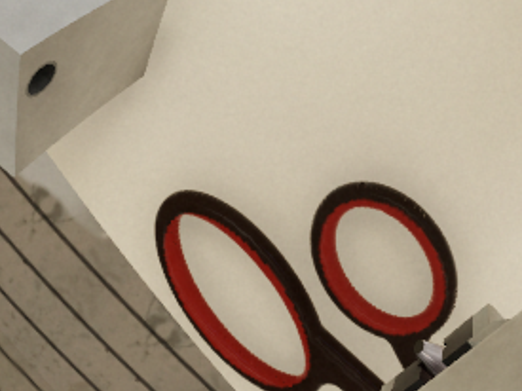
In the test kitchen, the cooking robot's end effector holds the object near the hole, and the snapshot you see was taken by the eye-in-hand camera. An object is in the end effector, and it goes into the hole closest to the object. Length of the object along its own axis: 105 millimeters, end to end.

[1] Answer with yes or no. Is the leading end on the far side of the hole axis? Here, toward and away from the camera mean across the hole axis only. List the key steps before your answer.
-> Leading end at [418, 346], hole at [41, 79]
Gap along the axis ≈ 116.0 mm
Pushed straight in, it lands at [48, 61]
Its miss has a component of 5.1 px towards the camera
Scale that way ≈ 1.82 px/mm
Offset = 5.1 / 1.82 = 2.8 mm
Answer: no
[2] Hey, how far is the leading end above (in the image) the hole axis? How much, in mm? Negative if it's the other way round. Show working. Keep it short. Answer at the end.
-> Leading end at [418, 346], hole at [41, 79]
Gap along the axis ≈ 116.0 mm
Pushed straight in, it lands at [48, 61]
Its miss has a component of 17.8 px up in the image
Scale that way ≈ 4.07 px/mm
Offset = 17.8 / 4.07 = 4.4 mm
Answer: 4.4
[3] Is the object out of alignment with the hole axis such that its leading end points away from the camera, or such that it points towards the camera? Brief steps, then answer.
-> If it were straight, the object would be seen about 103° from end-on
It's seen about 133° from end-on
Its tail end leans 133 - 103 = 30° away from the camera, so its leading end points towards the camera
Answer: towards
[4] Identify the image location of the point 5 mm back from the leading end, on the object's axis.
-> [431, 354]
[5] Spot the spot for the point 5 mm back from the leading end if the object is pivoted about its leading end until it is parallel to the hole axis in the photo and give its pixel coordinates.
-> [434, 358]
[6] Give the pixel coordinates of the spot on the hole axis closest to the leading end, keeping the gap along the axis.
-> [405, 359]
